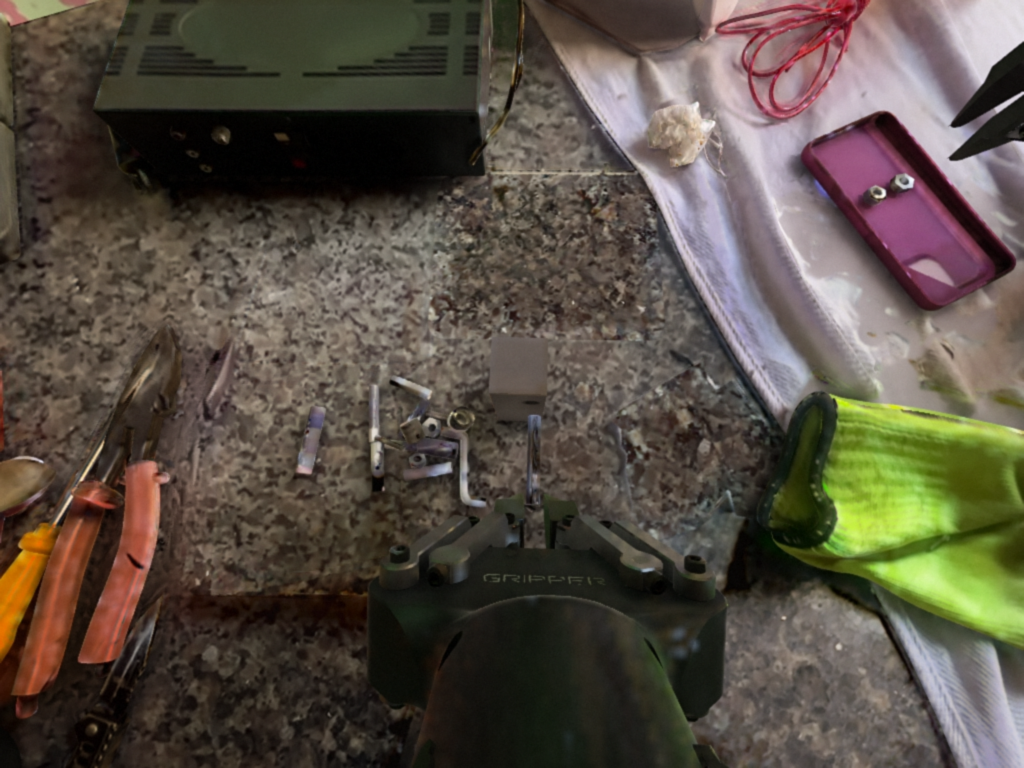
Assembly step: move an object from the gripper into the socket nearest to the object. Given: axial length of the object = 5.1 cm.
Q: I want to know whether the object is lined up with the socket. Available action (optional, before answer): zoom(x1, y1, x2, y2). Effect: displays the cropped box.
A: zoom(470, 370, 570, 470)
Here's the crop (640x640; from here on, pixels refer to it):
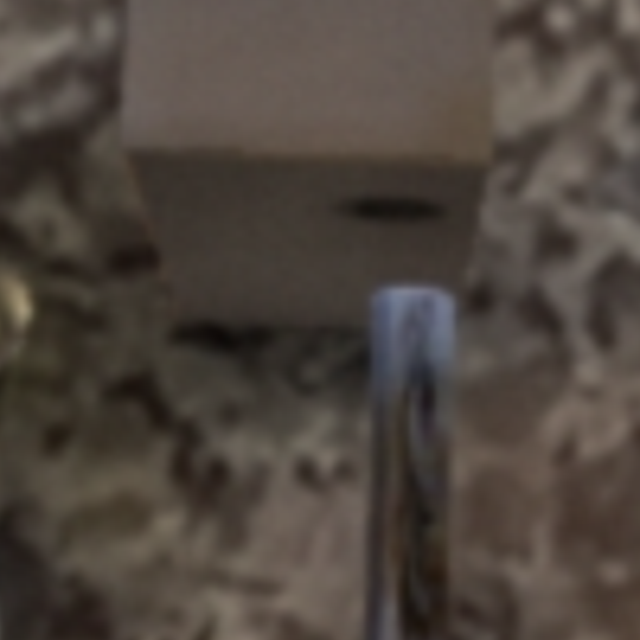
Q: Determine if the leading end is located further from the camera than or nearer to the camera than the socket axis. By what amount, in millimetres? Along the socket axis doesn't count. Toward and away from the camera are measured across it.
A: Can't tell exactly from this view: somewhere between 11.0 mm nearer and 0.0 mm. I'd look again from closer, or from another side.
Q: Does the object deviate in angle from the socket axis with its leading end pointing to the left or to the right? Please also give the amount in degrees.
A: 0 deg
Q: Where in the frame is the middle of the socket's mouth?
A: (390, 210)
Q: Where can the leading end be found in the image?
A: (413, 294)
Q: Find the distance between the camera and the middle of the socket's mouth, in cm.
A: 24.2 cm
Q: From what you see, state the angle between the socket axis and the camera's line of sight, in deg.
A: 77 deg
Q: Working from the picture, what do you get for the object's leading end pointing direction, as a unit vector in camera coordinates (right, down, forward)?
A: [0.03, -0.97, 0.26]
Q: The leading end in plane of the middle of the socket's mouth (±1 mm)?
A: No
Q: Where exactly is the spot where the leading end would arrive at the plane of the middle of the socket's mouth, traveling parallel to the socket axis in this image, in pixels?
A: (415, 204)
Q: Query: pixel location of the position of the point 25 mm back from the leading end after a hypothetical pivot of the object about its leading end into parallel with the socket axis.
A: (405, 589)
